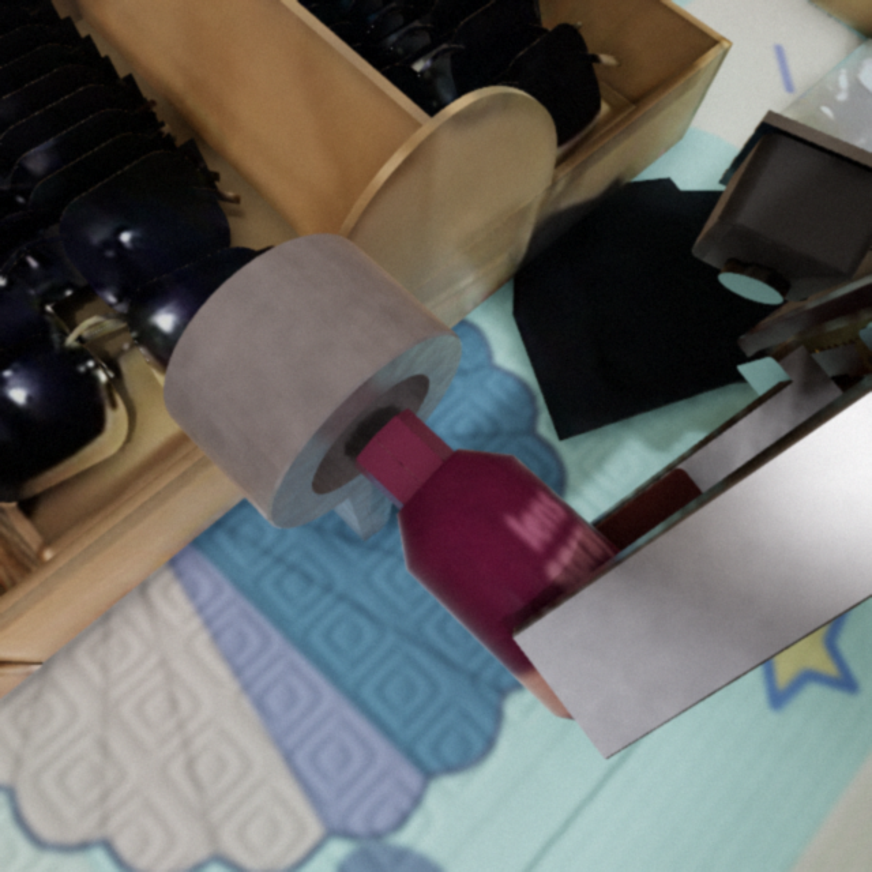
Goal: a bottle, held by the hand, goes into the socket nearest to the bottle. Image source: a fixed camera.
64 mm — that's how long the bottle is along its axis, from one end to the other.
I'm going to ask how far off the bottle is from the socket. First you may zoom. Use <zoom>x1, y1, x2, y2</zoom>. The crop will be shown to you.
<zoom>220, 300, 580, 660</zoom>
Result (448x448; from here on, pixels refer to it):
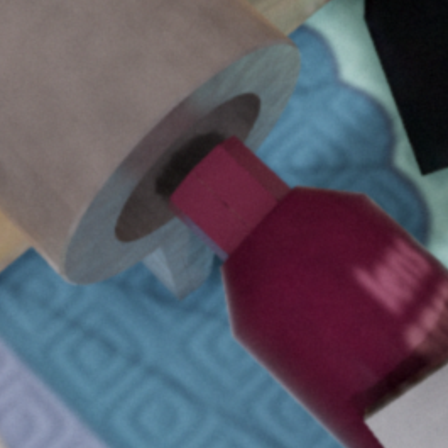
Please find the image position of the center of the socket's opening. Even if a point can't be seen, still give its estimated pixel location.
[190, 169]
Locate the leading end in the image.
[200, 171]
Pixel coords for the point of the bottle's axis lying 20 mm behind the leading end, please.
[290, 256]
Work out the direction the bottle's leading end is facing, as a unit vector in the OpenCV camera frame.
[-0.73, -0.68, 0.08]
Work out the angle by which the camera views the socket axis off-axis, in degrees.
74
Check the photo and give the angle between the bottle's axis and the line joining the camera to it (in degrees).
82
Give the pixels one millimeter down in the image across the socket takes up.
6.0
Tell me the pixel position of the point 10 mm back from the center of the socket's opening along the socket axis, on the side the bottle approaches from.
[232, 210]
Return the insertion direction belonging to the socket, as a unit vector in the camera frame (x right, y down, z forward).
[-0.71, -0.67, 0.21]
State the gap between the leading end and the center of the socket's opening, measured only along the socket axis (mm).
2
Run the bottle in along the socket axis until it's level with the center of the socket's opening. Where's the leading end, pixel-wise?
[190, 161]
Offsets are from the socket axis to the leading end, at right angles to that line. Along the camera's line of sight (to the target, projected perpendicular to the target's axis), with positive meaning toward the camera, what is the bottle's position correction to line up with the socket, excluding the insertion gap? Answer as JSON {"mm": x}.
{"mm": -3}
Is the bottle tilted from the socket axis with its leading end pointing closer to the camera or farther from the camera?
closer
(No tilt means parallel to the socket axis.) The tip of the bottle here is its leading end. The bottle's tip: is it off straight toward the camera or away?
Toward, by 8°.
